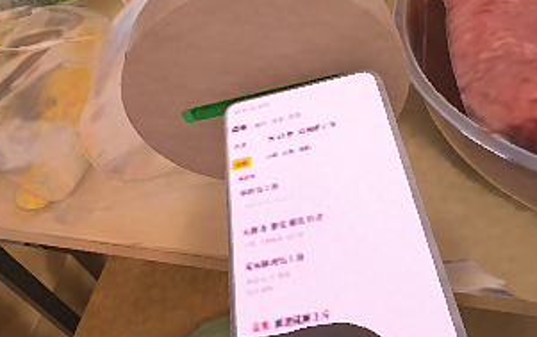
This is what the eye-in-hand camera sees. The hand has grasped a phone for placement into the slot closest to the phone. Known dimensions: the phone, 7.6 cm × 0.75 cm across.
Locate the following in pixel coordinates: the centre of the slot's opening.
(264, 98)
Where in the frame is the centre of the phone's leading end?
(299, 89)
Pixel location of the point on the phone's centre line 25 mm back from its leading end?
(306, 130)
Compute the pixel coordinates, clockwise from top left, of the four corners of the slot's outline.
(188, 109), (339, 73), (343, 86), (195, 121)
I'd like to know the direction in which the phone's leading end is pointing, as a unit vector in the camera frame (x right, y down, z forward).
[-0.04, -0.65, 0.76]
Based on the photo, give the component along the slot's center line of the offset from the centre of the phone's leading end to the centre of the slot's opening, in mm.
6.3
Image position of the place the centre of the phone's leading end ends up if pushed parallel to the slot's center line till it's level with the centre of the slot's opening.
(297, 79)
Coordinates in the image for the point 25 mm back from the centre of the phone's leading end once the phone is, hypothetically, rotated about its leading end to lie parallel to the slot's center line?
(304, 129)
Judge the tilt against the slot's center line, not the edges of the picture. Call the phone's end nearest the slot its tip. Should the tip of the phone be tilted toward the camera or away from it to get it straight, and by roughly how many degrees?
Away from the camera, 2°
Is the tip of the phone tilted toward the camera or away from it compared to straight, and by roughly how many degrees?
Toward the camera, 2°
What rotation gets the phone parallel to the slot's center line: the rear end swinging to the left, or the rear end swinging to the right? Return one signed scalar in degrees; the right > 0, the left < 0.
-1
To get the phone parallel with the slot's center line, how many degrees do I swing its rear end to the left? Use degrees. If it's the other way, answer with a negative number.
1
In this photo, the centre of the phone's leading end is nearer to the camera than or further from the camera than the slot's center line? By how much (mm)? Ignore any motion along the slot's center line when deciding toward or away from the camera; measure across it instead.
10.6 mm nearer
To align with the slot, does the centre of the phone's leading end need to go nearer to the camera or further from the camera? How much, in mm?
10.6 mm further
